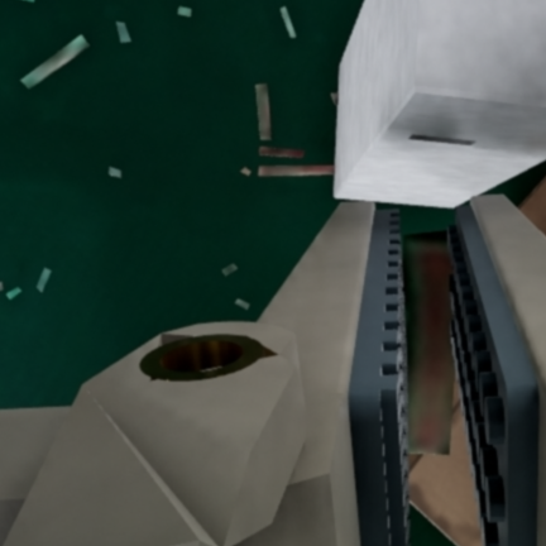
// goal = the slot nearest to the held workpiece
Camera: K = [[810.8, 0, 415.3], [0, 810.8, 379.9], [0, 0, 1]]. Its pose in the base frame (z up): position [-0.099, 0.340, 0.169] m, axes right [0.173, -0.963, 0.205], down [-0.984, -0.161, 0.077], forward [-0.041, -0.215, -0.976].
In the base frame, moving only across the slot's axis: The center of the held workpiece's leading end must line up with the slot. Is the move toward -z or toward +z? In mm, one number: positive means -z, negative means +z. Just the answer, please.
-0.1
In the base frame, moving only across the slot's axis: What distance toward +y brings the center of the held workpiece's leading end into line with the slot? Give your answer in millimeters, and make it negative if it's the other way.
-0.4
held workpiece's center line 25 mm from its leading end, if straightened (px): (423, 417)
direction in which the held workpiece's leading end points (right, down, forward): [0.05, -1.00, 0.03]
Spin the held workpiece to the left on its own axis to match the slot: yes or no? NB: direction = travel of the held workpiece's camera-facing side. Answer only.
no
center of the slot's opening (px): (442, 140)
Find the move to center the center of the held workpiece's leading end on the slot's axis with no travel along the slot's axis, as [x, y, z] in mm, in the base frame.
[0.1, -0.4, 0.1]
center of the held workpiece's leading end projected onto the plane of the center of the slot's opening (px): (438, 140)
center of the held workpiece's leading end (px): (434, 228)
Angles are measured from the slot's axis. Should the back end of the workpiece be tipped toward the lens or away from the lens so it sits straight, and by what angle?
Away from the lens, 6°
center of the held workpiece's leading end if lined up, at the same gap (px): (437, 228)
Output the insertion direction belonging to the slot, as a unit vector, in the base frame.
[0.99, 0.12, 0.00]
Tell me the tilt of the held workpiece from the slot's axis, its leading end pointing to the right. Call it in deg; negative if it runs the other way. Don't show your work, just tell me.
0
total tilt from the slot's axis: 6°
